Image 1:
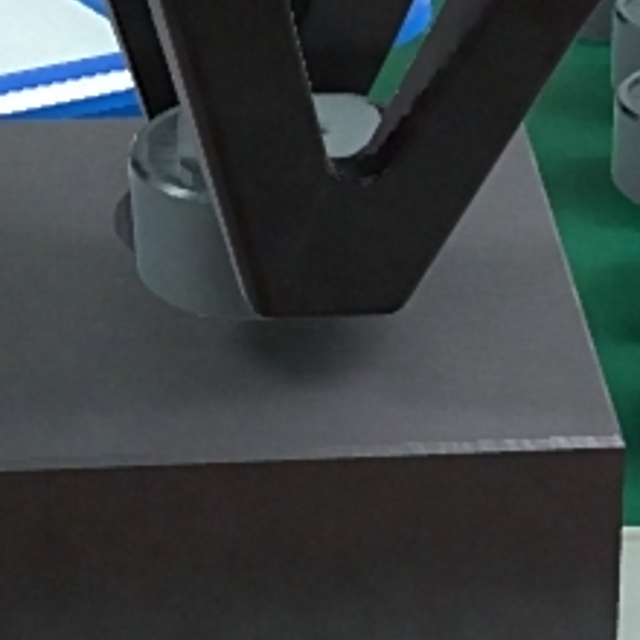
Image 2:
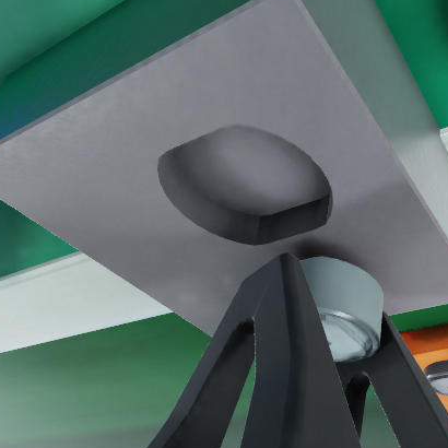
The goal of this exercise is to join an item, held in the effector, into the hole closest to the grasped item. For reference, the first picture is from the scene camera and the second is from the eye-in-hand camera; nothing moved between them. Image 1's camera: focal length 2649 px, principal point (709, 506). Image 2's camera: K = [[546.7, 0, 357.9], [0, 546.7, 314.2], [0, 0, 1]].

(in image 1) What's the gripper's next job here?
Shift the item 26 mm farther from the camera. Then guide it straight in.
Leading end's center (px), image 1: (287, 268)
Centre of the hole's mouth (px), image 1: (271, 215)
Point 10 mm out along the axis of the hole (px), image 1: (268, 125)
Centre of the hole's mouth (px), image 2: (247, 193)
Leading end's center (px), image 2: (320, 288)
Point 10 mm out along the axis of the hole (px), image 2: (237, 234)
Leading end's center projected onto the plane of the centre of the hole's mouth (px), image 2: (323, 266)
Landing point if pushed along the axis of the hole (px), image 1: (289, 324)
